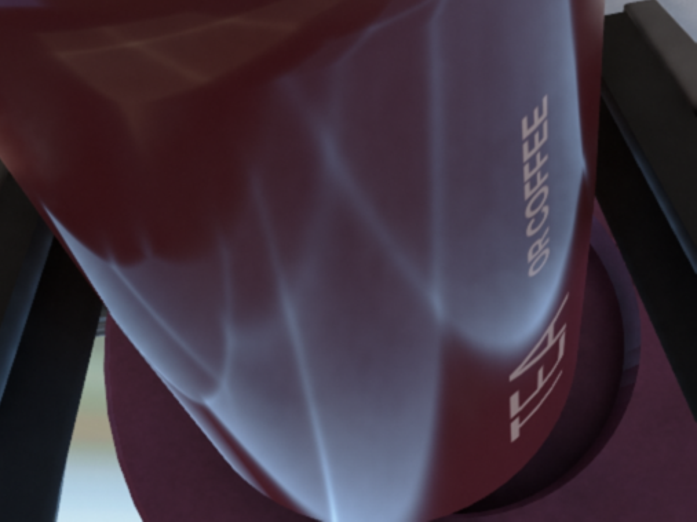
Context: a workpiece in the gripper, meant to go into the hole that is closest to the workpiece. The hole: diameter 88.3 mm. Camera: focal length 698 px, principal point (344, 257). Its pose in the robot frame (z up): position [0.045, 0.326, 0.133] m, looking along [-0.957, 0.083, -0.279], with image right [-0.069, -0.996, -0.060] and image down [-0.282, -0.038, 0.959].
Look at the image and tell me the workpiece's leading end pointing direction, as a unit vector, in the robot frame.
[-0.97, -0.10, 0.20]

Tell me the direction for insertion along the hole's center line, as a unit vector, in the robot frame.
[-1.00, -0.02, 0.00]

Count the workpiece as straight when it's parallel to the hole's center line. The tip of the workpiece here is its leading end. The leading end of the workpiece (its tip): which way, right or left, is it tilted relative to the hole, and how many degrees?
Right, 4°

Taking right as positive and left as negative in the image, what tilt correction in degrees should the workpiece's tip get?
-4°

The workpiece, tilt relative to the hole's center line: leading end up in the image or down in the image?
Down

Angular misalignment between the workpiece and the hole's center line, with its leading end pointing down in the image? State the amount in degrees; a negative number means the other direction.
+12

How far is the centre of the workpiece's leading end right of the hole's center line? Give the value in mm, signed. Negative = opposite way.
-16.5

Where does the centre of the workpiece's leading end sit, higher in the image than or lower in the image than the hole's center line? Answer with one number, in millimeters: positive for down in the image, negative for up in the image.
+3.5

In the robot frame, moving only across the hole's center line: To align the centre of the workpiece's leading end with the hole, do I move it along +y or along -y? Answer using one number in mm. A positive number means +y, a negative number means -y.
-16.2

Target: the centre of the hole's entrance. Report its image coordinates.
(447, 319)

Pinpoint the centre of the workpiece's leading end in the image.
(374, 322)

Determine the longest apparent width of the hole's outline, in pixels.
378 px

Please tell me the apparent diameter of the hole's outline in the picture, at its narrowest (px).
365 px

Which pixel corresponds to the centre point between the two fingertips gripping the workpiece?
(324, 77)

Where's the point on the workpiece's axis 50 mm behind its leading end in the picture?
(337, 193)

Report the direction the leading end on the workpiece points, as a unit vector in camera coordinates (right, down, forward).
[0.15, 0.47, 0.87]

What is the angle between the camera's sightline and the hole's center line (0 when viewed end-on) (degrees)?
12°

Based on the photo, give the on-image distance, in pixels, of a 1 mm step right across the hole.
4.2

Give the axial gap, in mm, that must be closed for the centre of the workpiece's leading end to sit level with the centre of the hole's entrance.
Unclear when looking along the axis: roughly 9 to 26 mm. A look from the side would settle it.

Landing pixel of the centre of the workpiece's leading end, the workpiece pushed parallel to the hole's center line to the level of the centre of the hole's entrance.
(378, 335)

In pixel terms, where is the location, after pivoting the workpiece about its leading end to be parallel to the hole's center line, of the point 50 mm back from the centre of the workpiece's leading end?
(358, 255)

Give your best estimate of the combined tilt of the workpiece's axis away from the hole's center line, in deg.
13°
